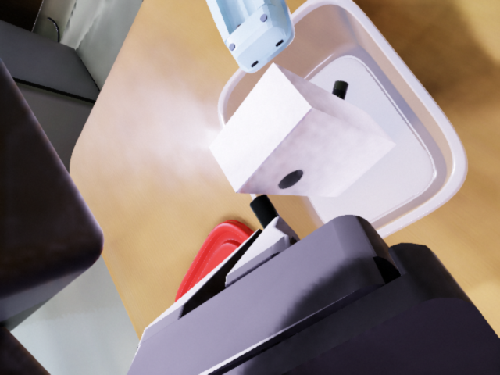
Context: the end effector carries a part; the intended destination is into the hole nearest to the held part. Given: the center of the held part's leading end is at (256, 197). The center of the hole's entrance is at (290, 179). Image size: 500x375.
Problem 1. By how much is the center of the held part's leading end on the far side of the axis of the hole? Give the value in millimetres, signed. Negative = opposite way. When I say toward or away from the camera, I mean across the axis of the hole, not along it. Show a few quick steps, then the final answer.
Leading end at (256, 197), hole at (290, 179)
Gap along the axis ≈ 1.1 mm
Pushed straight in, it lands at (255, 196)
Its miss has a component of 5.9 px to the near side
Scale that way ≈ 0.8 px/mm
Offset = 5.9 / 0.8 = 7.4 mm
So: -7.4
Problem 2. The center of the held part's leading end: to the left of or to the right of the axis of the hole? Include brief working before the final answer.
Leading end at (256, 197), hole at (290, 179)
Gap along the axis ≈ 1.1 mm
Pushed straight in, it lands at (255, 196)
Its miss has a component of 38.5 px left
Scale that way ≈ 1.94 px/mm
Offset = 38.5 / 1.94 = 19.8 mm
So: Left
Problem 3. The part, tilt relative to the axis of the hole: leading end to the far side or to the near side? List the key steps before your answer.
If it were straight, the part would be seen about 66° from end-on
It's seen about 73° from end-on
Its tail end leans 73 - 66 = 7° to the far side, so its leading end points to the near side
So: Near side
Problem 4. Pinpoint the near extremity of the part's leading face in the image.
(254, 195)
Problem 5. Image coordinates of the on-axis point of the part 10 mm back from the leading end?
(266, 214)
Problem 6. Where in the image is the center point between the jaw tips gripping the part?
(276, 233)
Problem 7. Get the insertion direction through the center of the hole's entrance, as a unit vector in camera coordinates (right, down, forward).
[-0.48, -0.76, 0.45]
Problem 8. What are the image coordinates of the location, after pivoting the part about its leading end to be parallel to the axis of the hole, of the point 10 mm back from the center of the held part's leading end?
(266, 213)
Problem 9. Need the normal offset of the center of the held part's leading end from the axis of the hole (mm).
21.1 mm
